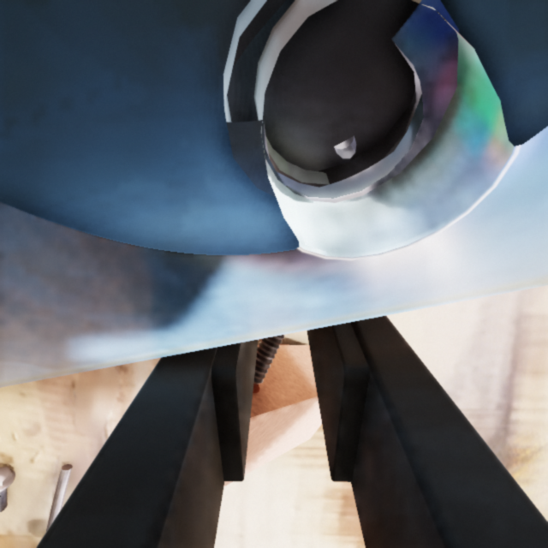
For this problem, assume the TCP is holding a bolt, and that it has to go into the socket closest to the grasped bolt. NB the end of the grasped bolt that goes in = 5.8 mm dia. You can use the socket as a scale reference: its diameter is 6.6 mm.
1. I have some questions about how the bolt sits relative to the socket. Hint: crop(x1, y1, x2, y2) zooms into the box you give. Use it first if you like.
crop(210, 310, 310, 410)
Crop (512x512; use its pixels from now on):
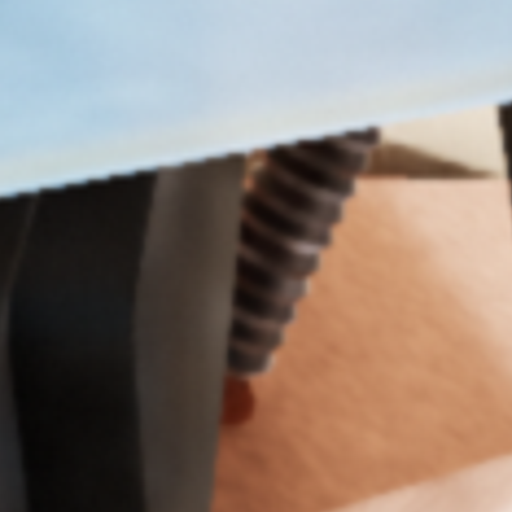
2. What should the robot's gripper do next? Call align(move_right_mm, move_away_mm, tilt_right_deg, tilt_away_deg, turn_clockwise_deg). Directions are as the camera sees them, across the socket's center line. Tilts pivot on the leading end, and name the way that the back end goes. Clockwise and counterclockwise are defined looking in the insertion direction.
align(0.0, -1.8, 9, -8, 0)
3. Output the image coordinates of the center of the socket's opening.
[203, 377]
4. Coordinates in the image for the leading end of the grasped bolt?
[219, 355]
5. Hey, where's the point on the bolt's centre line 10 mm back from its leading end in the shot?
[299, 190]
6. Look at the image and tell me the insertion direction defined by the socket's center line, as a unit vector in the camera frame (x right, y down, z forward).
[-0.54, 0.82, 0.18]
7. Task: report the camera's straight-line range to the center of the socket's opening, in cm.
8.3 cm
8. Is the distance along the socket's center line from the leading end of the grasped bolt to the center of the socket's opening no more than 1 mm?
Yes
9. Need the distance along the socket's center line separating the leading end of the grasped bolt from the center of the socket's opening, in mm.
1
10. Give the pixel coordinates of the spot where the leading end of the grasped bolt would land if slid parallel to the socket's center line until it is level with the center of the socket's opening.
[213, 363]
